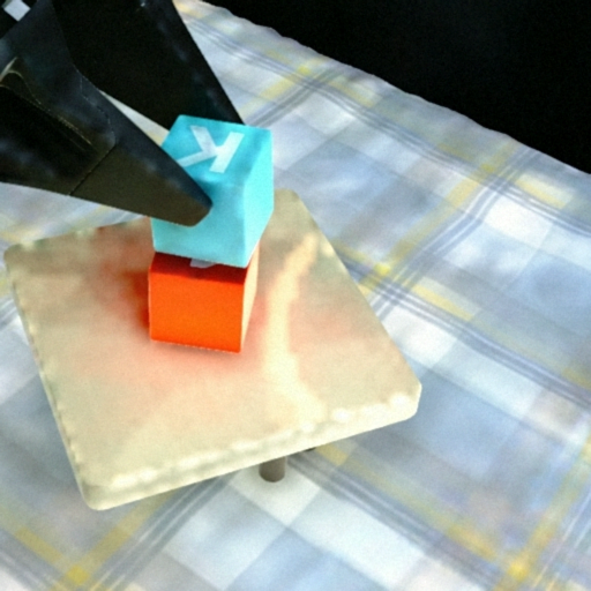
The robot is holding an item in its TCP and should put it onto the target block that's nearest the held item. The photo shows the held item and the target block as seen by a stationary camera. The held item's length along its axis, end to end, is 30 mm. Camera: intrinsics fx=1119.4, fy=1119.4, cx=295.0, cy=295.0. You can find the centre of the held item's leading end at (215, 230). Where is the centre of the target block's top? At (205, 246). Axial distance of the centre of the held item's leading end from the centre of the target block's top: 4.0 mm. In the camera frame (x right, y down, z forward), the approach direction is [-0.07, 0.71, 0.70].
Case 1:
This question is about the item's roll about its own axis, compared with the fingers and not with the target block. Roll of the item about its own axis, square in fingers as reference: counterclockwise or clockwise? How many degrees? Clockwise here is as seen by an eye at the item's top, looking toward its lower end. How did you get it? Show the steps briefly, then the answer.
Across its lower end, its midline runs from (170, 221) to (260, 238)
Square in the fingers, that would run from (170, 220) to (260, 239)
So it's rolled about 2° counterclockwise
Answer: 2° counterclockwise

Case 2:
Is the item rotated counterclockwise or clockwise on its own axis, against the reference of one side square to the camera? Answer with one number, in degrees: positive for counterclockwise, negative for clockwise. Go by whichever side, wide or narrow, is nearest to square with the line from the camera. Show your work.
Across its lower end, its midline runs from (170, 221) to (260, 238)
Square to the camera, that would run from (167, 233) to (262, 227)
So it's rolled about 21° clockwise
Answer: -21

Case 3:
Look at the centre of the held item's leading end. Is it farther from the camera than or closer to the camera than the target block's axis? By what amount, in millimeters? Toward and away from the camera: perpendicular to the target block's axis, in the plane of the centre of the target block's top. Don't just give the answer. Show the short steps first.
Lower end at (215, 230), target block at (205, 246)
Gap along the axis ≈ 4.0 mm
Pushed straight on, it lands at (214, 239)
Its miss has a component of 6.4 px farther from the camera
Scale that way ≈ 2.17 px/mm
Offset = 6.4 / 2.17 = 2.9 mm
Answer: 2.9 mm farther

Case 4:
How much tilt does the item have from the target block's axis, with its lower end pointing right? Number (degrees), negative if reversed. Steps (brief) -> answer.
Lower end at (215, 230)
30 mm back along its center line: (209, 150)
If it were straight, that would be at (217, 151)
The difference has a component of 7.6 px left
At about 3.49 px/mm, that's 7.6 / 3.49 = 2.2 mm
Its top leans asin(2.2 / 30) = 4° that way, so its lower end points right
Answer: 4

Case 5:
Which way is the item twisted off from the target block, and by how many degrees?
Clockwise, 8°

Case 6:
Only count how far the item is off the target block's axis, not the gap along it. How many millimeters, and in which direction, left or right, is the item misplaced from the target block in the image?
2.8 mm, right

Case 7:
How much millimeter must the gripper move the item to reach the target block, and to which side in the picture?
2.8 mm to the left
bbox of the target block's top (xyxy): [147, 208, 260, 285]
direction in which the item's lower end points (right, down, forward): [0.00, 0.73, 0.69]
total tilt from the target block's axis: 4°
